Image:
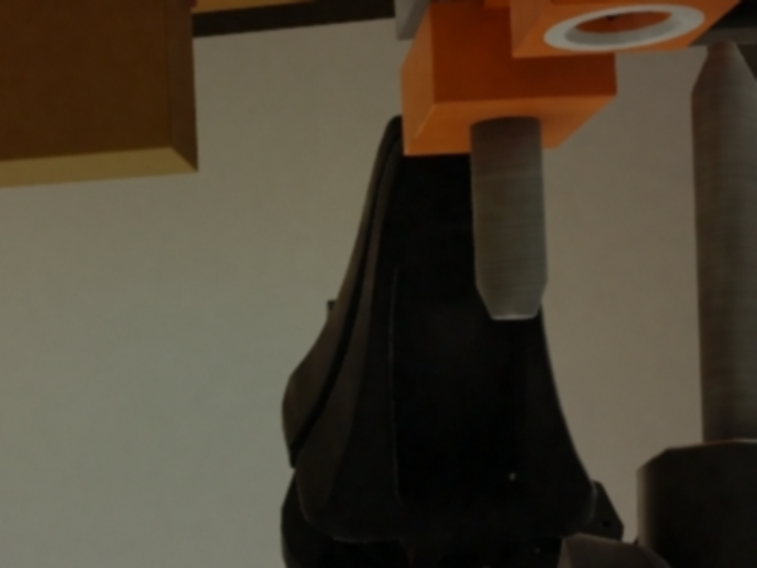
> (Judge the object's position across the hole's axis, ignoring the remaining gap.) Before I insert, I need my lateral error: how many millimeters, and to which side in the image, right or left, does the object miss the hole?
9.0 mm, right
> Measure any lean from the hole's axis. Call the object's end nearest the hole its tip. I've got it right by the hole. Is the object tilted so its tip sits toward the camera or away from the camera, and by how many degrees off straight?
Tip away from the camera, 14°
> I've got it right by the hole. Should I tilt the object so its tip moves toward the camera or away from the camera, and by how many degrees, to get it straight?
Tip toward the camera, 14°
